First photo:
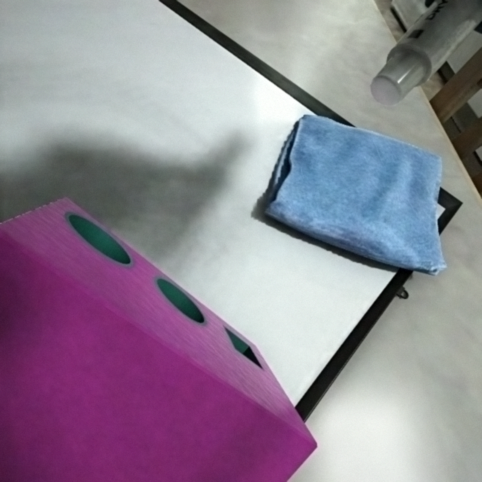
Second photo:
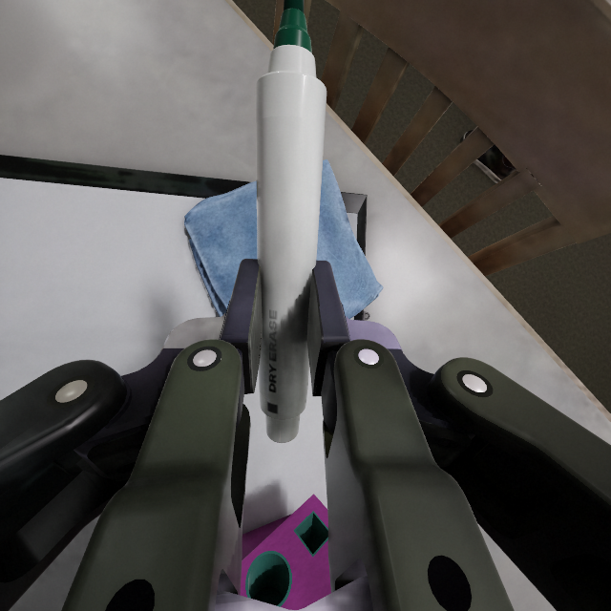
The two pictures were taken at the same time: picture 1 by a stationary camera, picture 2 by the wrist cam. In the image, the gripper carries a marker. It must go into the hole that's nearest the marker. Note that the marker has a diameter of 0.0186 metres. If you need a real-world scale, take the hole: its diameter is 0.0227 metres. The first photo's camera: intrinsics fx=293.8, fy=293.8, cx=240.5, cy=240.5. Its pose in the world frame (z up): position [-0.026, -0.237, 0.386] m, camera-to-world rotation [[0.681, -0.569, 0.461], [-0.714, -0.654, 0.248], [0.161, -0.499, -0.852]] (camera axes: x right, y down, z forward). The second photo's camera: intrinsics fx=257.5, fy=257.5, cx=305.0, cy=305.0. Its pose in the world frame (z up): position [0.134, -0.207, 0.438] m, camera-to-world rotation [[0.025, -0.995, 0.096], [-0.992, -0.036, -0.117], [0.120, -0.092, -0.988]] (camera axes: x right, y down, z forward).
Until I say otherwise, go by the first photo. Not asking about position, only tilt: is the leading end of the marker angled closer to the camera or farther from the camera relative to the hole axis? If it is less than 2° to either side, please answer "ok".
ok

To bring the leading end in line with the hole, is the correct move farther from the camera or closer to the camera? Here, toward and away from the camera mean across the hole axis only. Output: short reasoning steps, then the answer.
The first photo: leading end at [384, 93], hole at [181, 300]
The second photo: leading end at [282, 430], hole at [269, 579]
Let g be the gap along the axis, d the offset away from the first photo's camera, and s the offset to the right in the first photo
s ≈ 2.4 mm
In the first photo it looks 104.4 mm out along the axis: 0.97 g + 0.23 d = 104.4
In the second photo it looks 41.3 mm out along the axis: 0.39 g + 0.89 d + 0.25 s = 41.3
Solving: g = 108.0 mm, d = -1.6 mm
So: farther

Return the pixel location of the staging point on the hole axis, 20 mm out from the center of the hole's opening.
[218, 259]

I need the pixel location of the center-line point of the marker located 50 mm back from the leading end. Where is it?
[466, 1]

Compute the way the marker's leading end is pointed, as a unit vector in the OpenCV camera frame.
[-0.67, 0.74, -0.07]

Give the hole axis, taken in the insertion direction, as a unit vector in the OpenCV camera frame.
[-0.68, 0.73, -0.04]

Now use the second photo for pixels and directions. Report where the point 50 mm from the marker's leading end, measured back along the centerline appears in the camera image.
[285, 317]

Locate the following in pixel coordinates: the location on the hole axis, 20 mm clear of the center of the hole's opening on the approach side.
[270, 557]

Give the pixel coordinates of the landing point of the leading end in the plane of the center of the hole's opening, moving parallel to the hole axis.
[273, 580]

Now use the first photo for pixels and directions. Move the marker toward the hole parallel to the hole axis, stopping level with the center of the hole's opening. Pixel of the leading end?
[185, 305]

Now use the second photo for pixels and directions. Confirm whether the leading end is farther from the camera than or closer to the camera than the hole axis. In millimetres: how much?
closer, 0.6 mm

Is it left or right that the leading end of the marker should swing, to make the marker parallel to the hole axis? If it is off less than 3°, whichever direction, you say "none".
none
